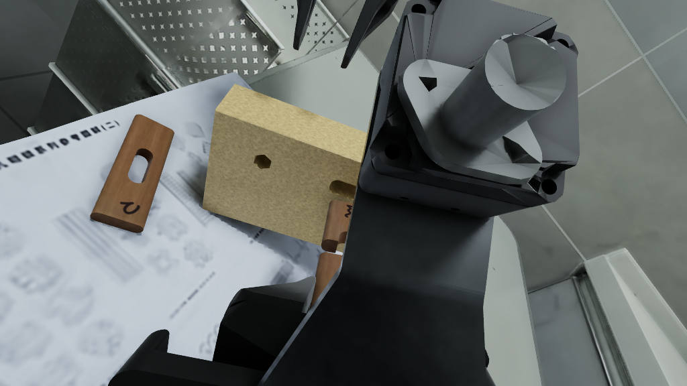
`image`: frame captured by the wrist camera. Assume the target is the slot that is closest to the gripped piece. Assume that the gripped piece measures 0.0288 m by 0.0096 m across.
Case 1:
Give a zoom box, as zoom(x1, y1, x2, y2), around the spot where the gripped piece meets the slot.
zoom(310, 160, 410, 260)
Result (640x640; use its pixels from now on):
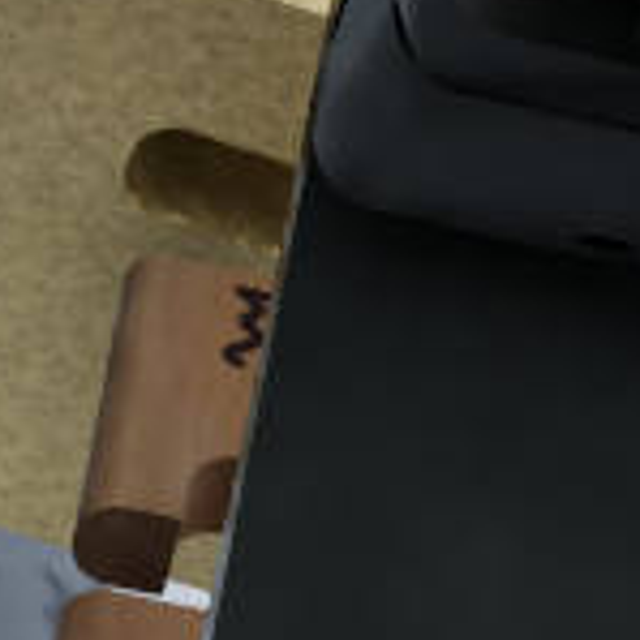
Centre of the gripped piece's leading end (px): (258, 312)
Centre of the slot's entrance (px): (269, 206)
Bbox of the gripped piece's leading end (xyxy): [122, 254, 393, 368]
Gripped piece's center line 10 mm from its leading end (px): (252, 371)
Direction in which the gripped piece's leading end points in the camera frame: [0.08, -0.55, 0.83]
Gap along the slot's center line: 11 mm
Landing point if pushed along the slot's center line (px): (267, 239)
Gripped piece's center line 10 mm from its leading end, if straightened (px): (250, 381)
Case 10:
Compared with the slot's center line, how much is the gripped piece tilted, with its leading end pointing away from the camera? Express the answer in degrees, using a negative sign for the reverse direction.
8
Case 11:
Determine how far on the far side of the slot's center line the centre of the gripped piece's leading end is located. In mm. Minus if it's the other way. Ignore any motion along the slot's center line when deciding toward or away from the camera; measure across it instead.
5
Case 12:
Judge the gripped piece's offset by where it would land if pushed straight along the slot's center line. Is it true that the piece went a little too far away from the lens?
Yes
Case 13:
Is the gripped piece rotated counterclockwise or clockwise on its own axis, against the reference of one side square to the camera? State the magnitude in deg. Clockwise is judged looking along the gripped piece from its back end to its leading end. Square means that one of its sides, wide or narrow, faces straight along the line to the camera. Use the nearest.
Clockwise, 7°
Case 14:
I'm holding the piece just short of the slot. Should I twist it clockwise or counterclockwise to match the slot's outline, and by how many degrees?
Clockwise, 9 degrees.
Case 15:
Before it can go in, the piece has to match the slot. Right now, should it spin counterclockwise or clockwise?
clockwise
